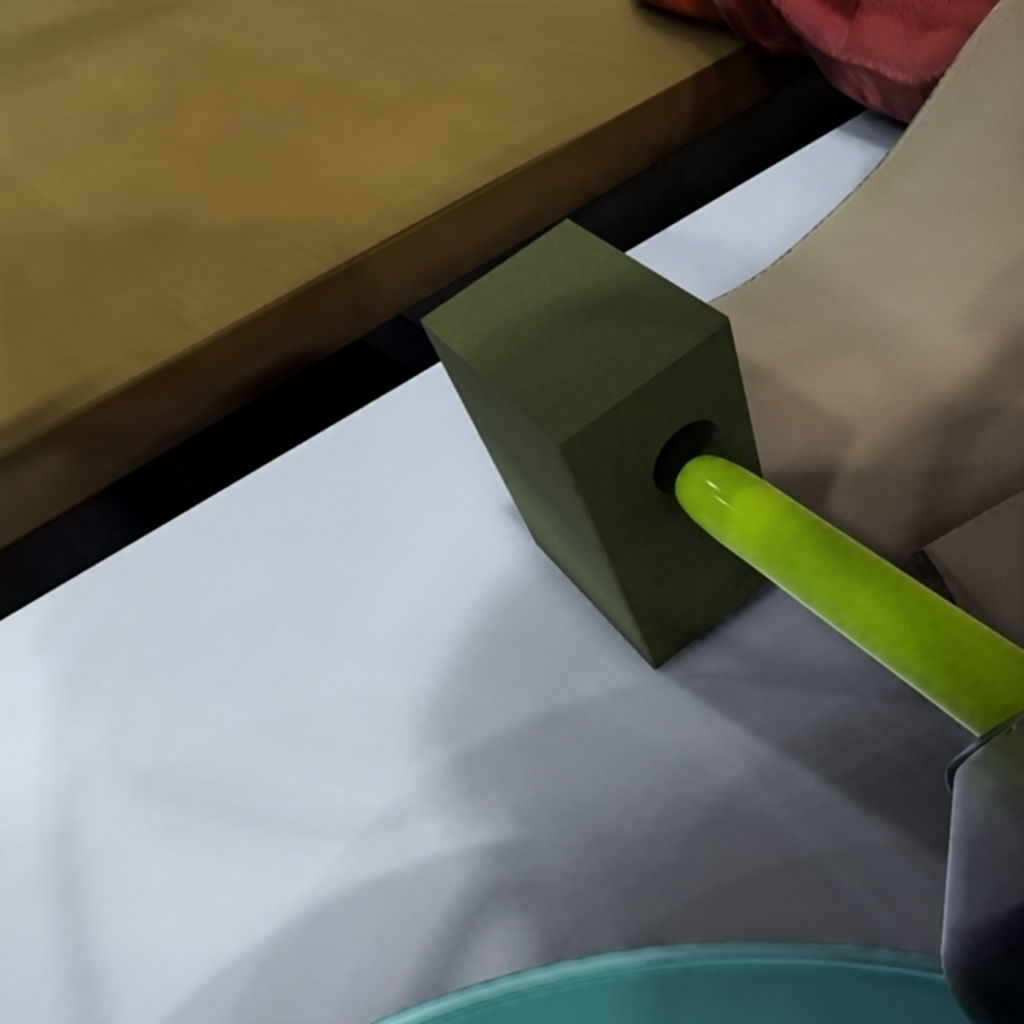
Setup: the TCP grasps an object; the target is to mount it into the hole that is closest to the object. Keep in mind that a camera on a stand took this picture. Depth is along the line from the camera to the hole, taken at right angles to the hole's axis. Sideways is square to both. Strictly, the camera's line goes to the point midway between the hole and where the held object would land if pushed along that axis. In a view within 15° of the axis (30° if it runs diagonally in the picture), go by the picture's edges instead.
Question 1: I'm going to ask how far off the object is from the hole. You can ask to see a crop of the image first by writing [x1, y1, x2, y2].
[600, 320, 930, 650]
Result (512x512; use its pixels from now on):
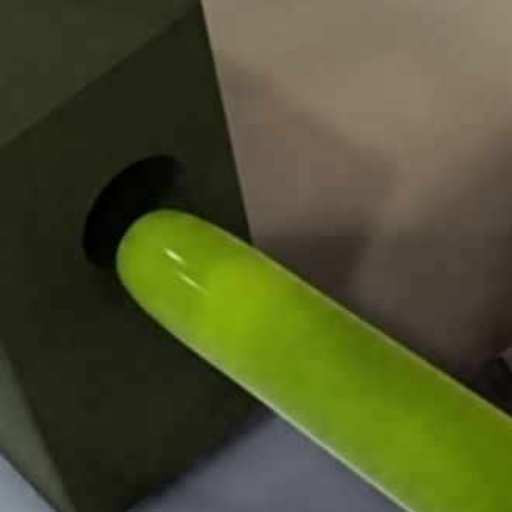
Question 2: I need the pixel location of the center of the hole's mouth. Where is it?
(136, 213)
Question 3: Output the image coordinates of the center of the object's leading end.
(141, 242)
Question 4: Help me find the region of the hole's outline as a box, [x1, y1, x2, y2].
[82, 155, 188, 269]
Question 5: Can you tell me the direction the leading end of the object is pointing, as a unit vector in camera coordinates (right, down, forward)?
[-0.56, -0.50, 0.66]
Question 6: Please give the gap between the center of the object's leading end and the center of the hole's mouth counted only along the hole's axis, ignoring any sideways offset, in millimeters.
1.3 mm
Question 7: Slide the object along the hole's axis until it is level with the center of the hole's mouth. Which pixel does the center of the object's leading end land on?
(134, 235)
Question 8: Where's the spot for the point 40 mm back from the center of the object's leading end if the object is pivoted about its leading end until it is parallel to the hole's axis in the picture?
(429, 475)
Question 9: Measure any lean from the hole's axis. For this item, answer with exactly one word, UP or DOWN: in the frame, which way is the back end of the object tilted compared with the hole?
UP
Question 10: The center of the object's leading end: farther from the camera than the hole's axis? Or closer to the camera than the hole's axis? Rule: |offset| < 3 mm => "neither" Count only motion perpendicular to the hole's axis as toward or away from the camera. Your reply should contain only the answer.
neither
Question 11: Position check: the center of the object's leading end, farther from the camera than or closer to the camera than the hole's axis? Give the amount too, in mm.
farther, 2.2 mm
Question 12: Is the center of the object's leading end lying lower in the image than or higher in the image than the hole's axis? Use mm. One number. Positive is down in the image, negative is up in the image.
1.9
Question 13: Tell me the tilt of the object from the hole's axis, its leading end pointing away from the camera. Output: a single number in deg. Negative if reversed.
-2
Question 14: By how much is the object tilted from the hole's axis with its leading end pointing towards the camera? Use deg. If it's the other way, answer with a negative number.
2
